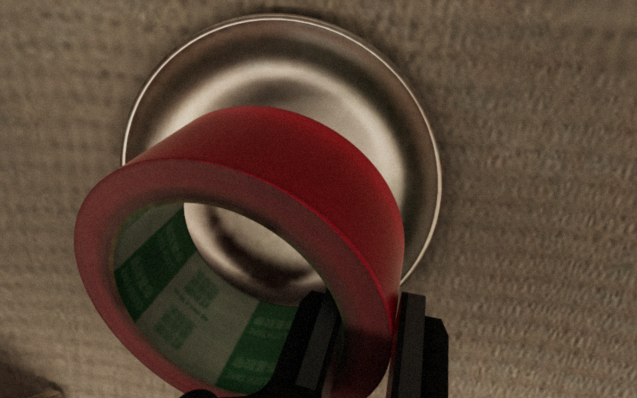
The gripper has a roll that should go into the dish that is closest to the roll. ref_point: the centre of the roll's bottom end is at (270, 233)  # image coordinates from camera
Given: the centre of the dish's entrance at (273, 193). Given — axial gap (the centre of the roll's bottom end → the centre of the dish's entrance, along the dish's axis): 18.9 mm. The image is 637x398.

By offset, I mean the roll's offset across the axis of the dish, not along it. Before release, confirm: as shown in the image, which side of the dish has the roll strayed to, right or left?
Right
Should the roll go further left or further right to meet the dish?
left
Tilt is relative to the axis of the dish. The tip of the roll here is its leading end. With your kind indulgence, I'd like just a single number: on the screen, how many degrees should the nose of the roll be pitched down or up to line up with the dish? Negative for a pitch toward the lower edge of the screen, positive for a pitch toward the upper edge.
-13°
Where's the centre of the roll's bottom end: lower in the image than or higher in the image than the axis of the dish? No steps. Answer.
Lower
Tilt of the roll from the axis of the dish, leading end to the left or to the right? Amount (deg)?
9° right
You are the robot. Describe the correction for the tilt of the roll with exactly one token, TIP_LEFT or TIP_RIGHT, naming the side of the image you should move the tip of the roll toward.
TIP_LEFT
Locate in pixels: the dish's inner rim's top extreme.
(269, 21)
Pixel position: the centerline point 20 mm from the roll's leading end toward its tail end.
(250, 265)
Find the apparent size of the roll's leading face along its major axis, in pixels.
266
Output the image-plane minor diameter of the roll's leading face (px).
203
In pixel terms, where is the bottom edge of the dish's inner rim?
(277, 328)
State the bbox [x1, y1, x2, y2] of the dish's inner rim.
[126, 21, 435, 327]
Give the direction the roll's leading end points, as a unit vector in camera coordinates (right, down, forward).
[0.28, -0.50, 0.82]
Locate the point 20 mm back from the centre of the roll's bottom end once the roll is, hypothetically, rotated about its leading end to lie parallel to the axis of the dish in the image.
(258, 254)
